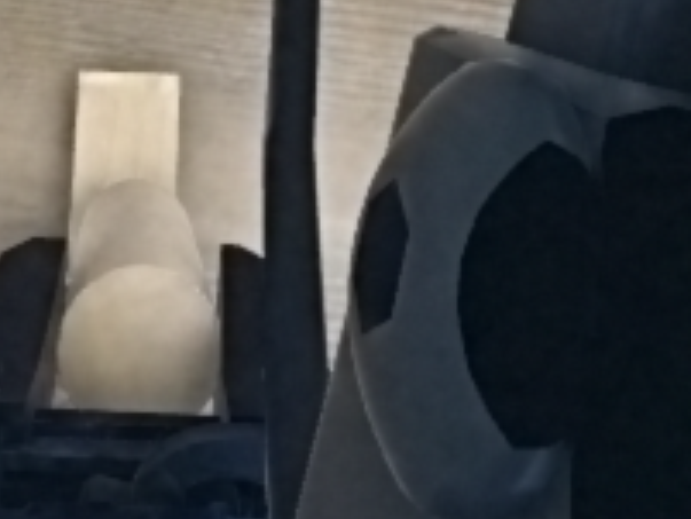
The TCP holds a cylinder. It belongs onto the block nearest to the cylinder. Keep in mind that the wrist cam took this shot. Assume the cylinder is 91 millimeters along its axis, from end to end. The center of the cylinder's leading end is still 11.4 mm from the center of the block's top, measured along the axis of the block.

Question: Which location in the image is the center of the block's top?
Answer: x=125, y=177

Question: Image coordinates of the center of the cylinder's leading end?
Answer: x=135, y=234

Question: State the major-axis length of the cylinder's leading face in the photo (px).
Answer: 112 px

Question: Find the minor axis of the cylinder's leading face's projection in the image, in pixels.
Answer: 109 px

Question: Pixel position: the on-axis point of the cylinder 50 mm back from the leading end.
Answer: x=136, y=286

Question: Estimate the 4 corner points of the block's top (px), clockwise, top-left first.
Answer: x=78, y=69, x=180, y=74, x=173, y=289, x=66, y=286

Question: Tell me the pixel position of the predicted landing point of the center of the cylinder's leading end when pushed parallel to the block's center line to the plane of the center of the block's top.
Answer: x=132, y=231

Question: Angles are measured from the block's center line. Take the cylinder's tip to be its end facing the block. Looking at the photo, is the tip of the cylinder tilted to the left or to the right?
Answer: To the right.

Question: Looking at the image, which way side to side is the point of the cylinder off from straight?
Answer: Right

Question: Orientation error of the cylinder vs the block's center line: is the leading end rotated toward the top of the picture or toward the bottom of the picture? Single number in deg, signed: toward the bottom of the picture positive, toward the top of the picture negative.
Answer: -8

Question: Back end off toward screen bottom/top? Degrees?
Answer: Toward screen bottom, 8°

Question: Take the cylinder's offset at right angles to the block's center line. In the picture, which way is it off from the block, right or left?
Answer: right

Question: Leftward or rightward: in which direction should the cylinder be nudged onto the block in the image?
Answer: Leftward

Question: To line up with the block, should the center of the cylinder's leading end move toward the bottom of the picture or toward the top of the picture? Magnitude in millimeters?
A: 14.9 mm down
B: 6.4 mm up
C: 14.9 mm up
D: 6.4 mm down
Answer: C

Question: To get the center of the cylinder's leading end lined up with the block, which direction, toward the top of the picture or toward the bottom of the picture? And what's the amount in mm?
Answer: up, 14.9 mm
